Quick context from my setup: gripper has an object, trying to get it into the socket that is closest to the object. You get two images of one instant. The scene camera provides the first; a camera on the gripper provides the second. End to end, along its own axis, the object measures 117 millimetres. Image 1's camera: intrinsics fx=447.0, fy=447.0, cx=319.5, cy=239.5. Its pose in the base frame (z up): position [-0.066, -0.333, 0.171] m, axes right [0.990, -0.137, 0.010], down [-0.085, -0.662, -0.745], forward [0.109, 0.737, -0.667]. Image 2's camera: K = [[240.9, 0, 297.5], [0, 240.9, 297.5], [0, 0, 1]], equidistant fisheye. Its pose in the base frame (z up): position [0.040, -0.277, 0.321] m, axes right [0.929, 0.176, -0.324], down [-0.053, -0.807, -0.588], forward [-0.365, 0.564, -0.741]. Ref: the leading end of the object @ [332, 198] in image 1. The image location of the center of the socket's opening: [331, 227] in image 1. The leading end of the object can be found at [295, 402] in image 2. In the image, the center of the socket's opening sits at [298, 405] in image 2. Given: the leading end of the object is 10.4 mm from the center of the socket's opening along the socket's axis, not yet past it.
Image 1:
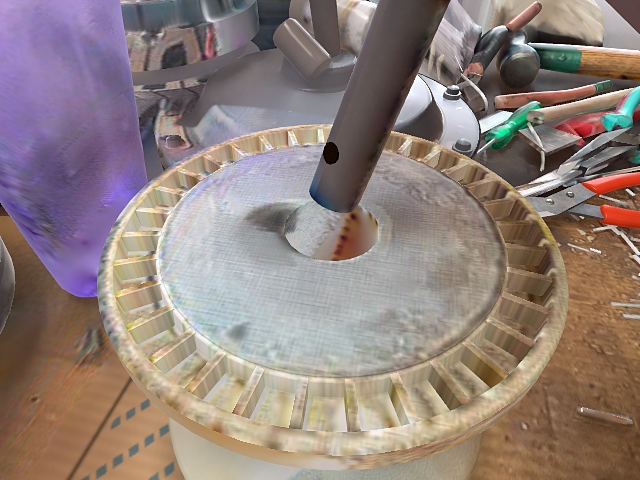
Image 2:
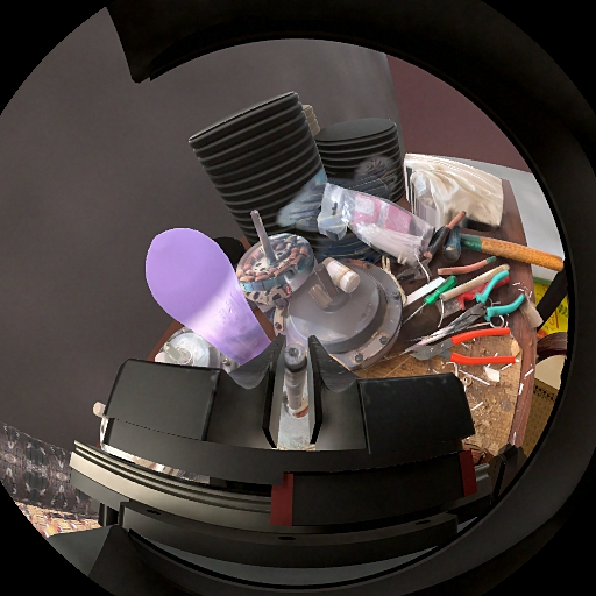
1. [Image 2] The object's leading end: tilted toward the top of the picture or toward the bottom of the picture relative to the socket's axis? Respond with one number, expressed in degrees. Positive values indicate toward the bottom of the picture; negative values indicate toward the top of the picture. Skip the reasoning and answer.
0

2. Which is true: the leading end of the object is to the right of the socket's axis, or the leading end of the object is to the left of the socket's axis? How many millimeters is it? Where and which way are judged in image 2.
0 mm
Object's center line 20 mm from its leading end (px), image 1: [360, 132]
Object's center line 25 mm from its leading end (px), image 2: [295, 396]
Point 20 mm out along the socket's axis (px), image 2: [291, 400]
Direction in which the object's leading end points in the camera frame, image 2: [-0.01, 0.63, 0.78]
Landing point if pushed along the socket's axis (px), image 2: [298, 405]
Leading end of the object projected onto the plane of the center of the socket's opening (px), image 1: [331, 227]
